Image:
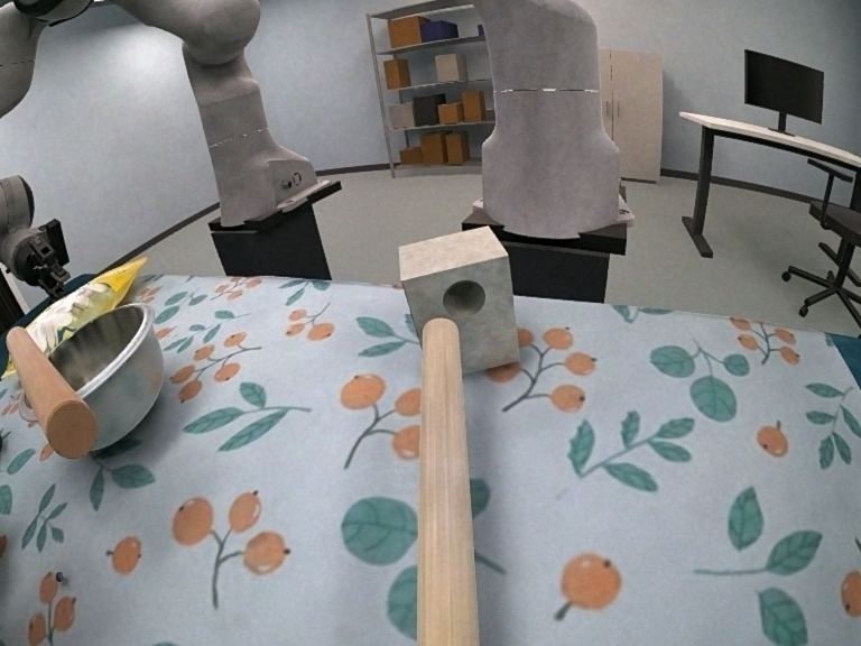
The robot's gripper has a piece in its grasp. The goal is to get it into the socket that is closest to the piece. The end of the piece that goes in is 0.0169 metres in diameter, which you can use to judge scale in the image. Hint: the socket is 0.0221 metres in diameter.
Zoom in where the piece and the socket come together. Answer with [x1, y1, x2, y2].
[340, 240, 570, 470]
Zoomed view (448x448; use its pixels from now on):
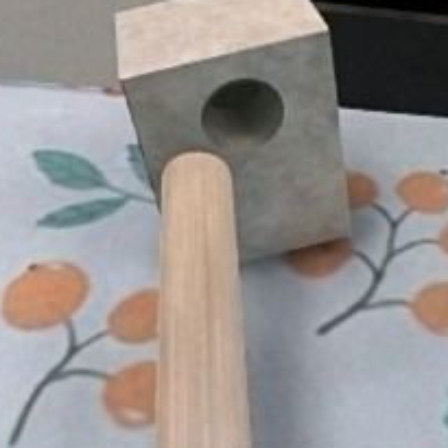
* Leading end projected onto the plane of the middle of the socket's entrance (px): (189, 141)
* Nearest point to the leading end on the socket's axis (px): (254, 149)

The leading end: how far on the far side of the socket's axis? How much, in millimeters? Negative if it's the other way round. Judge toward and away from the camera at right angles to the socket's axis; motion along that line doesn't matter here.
3.3
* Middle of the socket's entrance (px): (242, 115)
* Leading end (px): (196, 177)
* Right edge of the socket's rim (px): (283, 104)
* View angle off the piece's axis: 39.5 deg
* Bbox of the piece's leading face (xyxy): [162, 150, 230, 203]

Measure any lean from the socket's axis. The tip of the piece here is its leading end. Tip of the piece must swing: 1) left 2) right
1

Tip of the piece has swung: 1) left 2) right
2
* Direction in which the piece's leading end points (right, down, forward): [0.00, -0.62, 0.79]

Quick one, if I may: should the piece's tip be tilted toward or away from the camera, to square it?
Away

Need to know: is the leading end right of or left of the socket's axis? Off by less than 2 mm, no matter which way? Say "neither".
Left

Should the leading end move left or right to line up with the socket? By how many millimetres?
Right, 15.5 mm
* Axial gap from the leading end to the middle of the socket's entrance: 16.4 mm
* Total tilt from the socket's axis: 7.3 deg
